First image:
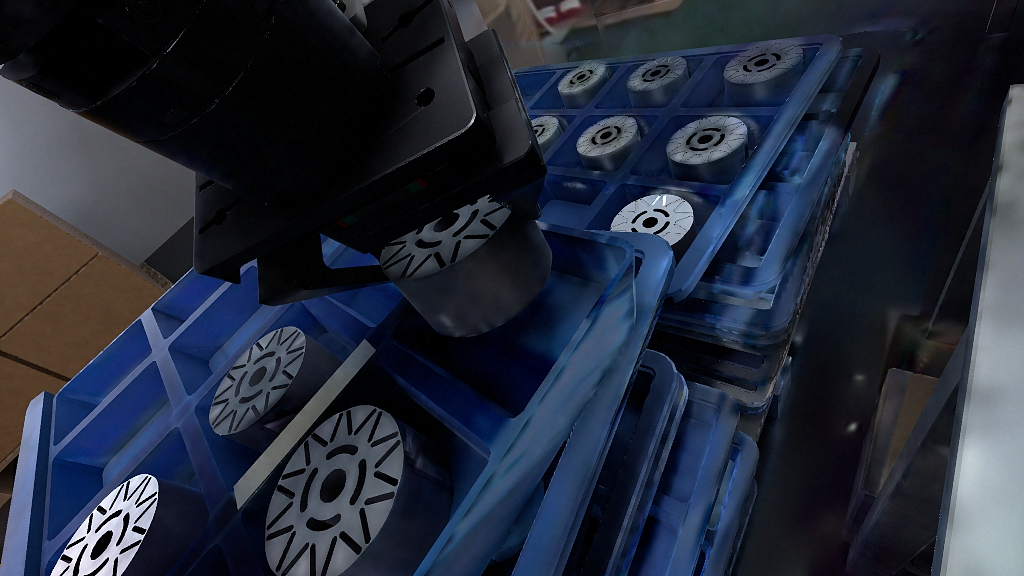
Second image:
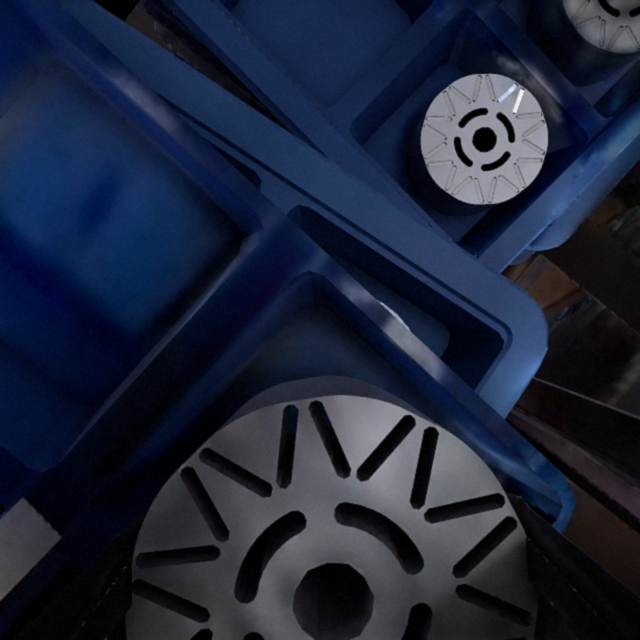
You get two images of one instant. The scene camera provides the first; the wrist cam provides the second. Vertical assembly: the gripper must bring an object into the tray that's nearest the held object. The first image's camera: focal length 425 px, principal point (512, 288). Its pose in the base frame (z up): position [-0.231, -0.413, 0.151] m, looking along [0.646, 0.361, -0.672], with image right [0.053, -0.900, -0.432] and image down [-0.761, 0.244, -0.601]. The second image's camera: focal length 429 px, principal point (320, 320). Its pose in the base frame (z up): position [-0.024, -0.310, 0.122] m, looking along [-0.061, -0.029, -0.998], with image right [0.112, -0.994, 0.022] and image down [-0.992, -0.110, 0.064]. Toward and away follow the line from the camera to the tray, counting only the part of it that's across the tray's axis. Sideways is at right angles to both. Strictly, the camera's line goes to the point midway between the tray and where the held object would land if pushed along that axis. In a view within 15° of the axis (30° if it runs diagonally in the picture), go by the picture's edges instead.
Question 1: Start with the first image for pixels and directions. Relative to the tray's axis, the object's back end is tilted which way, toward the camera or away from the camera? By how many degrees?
away, 6 deg

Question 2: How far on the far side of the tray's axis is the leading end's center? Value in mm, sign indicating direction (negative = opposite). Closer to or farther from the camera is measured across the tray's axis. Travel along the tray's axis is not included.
4.3

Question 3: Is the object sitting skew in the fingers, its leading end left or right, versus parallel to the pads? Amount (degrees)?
left, 1 deg
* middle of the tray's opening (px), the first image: (497, 297)
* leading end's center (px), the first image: (487, 280)
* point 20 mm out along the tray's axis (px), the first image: (479, 274)
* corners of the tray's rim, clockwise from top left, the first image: (487, 217), (632, 248), (514, 424), (385, 338)
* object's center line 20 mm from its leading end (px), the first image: (468, 253)
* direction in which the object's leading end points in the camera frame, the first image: [0.44, 0.67, 0.60]
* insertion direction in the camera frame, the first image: [0.43, 0.60, 0.67]
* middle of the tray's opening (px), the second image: (328, 508)
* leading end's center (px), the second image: (326, 511)
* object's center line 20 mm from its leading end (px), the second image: (329, 547)
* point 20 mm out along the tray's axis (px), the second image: (331, 548)
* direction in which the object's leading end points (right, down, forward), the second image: [-0.02, 0.04, 1.00]
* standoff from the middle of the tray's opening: 10.2 mm
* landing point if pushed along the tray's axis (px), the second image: (325, 494)
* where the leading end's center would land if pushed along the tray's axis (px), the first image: (495, 292)
